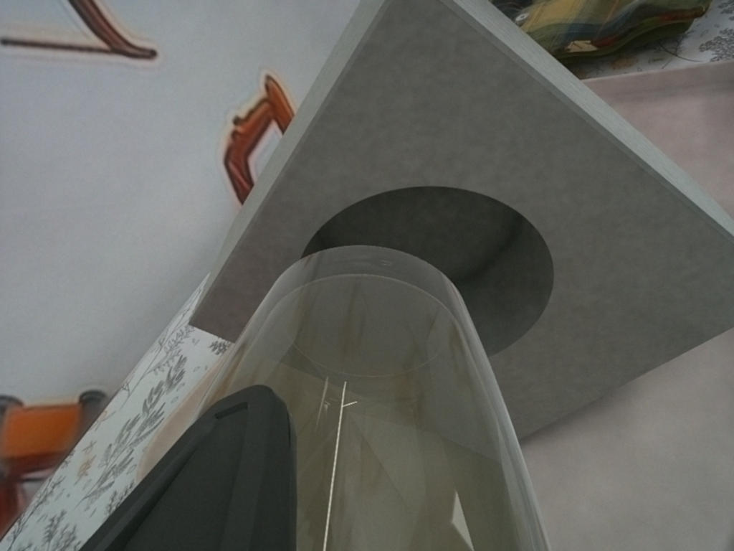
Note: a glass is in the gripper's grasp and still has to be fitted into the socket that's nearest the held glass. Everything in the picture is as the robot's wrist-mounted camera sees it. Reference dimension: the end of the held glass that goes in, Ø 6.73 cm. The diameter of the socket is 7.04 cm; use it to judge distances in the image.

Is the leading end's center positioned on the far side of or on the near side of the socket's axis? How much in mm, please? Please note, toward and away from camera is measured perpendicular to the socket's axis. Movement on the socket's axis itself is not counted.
Far side, 2.9 mm

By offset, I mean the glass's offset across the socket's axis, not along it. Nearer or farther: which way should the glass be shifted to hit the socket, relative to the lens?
Nearer

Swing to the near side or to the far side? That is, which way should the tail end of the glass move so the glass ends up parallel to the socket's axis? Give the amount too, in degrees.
Far side, 1°

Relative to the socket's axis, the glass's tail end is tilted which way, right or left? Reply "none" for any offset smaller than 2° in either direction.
none

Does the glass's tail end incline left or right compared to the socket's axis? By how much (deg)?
Left, 1°

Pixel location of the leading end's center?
x=366, y=321

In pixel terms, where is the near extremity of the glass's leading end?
x=361, y=242

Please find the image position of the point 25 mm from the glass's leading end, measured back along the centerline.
x=358, y=400

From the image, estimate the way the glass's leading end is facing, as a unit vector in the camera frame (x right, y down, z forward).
[0.06, -0.66, 0.75]

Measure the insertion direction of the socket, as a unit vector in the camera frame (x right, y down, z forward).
[0.04, -0.67, 0.74]

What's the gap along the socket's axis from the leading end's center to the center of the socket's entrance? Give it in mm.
7.3 mm

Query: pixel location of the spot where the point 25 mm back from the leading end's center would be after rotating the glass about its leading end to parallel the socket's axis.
x=361, y=401

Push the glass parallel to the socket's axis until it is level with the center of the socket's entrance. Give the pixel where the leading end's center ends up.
x=367, y=302
